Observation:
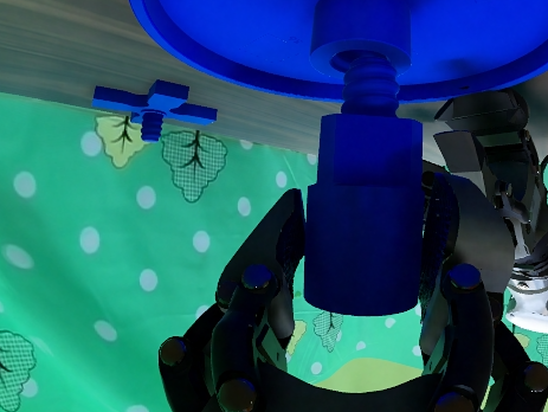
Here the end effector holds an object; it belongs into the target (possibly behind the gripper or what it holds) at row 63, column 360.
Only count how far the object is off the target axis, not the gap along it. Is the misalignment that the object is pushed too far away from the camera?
No
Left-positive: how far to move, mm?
4.5 mm
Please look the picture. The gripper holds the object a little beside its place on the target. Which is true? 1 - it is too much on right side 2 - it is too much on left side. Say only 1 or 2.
1
